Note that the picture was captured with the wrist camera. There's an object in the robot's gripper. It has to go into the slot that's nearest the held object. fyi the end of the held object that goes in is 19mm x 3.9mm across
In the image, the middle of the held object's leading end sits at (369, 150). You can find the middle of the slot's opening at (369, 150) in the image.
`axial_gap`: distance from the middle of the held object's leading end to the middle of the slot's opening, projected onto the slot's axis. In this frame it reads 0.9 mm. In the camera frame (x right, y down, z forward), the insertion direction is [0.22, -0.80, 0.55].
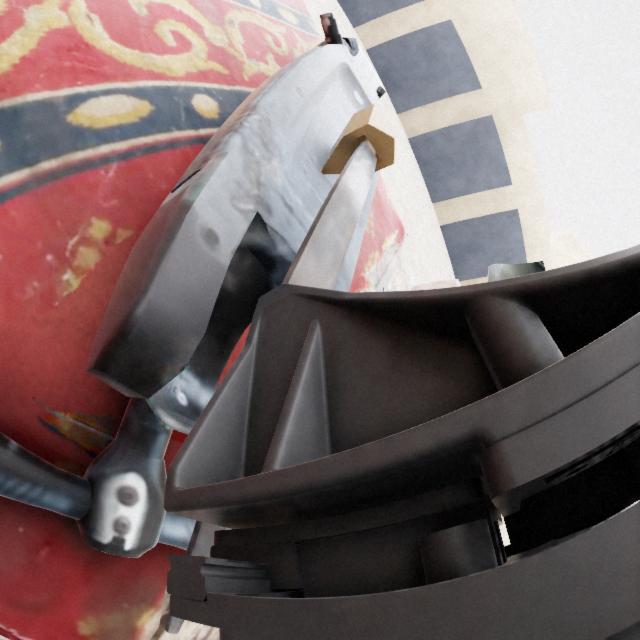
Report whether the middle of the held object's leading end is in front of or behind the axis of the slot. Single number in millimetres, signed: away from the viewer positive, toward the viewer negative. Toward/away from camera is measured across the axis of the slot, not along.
-0.2
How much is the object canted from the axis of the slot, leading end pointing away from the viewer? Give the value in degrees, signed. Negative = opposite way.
-4
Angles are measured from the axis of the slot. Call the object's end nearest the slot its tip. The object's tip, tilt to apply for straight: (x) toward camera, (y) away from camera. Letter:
y
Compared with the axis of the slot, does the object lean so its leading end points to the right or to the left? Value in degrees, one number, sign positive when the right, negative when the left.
5
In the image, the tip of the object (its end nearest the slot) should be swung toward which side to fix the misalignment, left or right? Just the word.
left
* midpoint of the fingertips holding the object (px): (292, 310)
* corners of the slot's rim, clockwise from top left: (355, 138), (364, 134), (382, 161), (373, 165)
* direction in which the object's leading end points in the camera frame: [0.31, -0.81, 0.49]
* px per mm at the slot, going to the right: 1.6
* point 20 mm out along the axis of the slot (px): (365, 163)
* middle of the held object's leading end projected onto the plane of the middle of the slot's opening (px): (370, 150)
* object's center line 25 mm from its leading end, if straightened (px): (365, 168)
